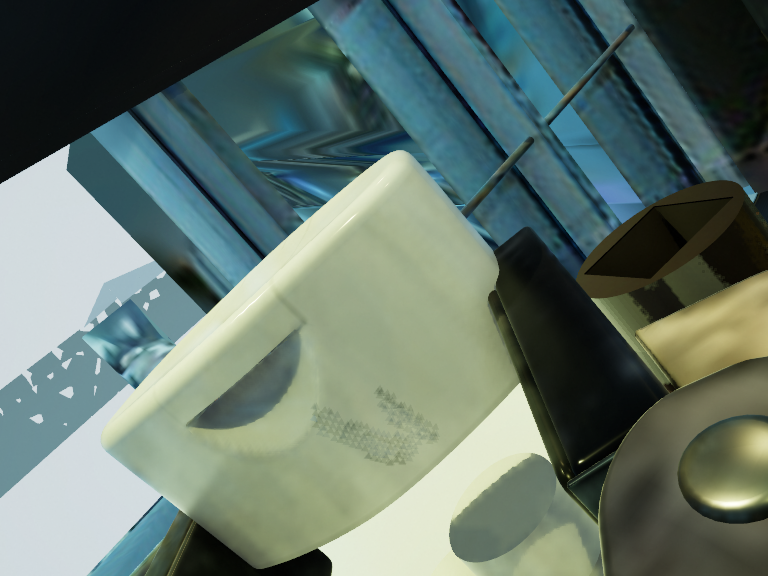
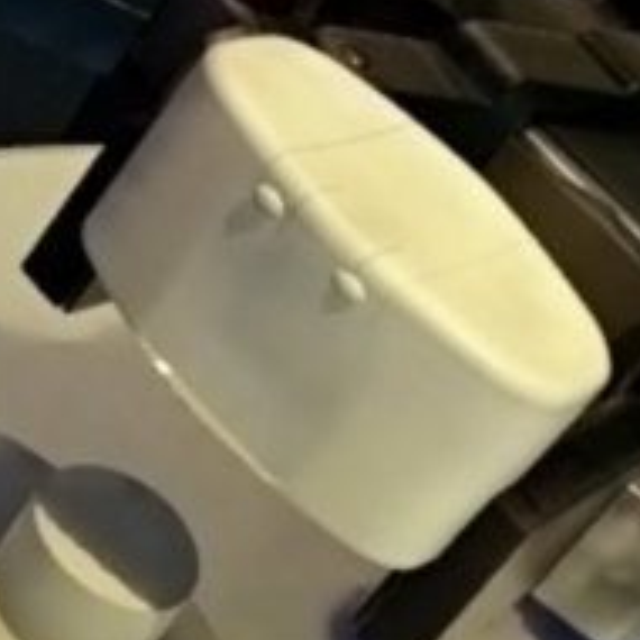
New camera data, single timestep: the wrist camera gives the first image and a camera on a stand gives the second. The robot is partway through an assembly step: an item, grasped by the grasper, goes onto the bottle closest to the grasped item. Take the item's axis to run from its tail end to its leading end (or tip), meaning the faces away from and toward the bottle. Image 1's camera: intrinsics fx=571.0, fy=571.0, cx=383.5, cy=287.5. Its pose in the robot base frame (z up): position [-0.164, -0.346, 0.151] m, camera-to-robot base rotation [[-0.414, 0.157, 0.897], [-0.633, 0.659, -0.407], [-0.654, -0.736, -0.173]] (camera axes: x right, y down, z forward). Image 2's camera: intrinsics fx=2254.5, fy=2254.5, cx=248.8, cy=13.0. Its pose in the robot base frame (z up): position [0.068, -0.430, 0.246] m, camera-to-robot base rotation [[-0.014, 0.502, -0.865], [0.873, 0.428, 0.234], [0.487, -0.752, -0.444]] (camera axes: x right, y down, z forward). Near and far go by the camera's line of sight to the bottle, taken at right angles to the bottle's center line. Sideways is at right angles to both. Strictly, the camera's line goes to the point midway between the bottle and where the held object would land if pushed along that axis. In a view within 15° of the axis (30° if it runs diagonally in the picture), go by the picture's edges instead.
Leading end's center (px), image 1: [386, 423]
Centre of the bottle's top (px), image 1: [498, 502]
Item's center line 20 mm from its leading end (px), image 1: [267, 309]
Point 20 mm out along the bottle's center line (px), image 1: [404, 401]
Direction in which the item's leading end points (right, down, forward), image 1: [0.67, 0.70, 0.24]
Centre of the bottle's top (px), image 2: [118, 534]
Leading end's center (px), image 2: [274, 374]
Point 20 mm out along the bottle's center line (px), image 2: [217, 394]
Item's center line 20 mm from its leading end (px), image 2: [393, 224]
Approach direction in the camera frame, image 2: [-0.49, 0.75, 0.44]
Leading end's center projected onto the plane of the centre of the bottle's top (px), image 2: [166, 522]
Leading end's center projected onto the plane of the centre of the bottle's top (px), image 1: [497, 541]
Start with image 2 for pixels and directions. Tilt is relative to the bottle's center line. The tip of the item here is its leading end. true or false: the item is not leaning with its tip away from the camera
true
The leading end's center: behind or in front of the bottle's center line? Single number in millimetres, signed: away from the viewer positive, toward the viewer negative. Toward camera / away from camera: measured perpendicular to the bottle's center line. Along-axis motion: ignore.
+5.9
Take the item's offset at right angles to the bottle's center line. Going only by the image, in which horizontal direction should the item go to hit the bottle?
Leftward
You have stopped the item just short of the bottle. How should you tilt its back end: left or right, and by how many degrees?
Left, 2.4°
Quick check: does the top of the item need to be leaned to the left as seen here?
Yes.
